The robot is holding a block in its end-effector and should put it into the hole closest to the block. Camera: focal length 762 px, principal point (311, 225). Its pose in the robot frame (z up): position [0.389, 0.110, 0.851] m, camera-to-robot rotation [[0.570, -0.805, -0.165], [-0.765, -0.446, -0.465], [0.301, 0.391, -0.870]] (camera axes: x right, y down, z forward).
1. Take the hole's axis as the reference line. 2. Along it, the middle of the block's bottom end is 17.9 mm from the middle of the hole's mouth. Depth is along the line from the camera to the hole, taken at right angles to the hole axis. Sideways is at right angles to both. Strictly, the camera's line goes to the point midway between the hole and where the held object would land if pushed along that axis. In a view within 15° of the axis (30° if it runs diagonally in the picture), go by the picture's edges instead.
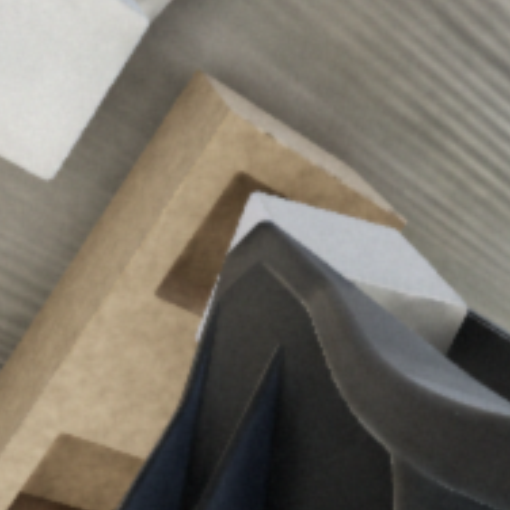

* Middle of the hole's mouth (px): (257, 265)
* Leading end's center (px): (298, 283)
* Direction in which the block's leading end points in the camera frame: [-0.28, -0.39, 0.87]
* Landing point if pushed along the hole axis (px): (272, 242)
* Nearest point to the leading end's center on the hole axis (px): (280, 308)
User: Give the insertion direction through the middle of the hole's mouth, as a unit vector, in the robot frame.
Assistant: [0.00, 0.00, -1.00]
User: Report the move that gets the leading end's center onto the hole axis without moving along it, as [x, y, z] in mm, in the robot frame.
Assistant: [-5.7, -0.1, 0.0]
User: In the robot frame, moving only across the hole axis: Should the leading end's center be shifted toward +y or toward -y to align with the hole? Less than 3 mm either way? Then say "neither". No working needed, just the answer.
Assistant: neither
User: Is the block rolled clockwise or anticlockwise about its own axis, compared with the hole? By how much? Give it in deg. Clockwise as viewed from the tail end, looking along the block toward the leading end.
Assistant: Anticlockwise, 14.2 deg
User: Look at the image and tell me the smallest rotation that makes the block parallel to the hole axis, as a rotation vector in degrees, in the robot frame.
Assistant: [1, 1, 0]
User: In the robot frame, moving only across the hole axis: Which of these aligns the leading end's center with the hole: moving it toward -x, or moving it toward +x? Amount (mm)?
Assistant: -x, 5.7 mm
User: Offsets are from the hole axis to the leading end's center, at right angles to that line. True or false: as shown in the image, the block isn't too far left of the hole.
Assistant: True
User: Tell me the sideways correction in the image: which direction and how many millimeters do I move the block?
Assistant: Left, 4.9 mm
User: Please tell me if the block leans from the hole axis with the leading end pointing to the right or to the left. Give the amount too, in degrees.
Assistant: Right, 1.0 deg
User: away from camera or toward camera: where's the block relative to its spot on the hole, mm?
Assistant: toward camera, 2.8 mm
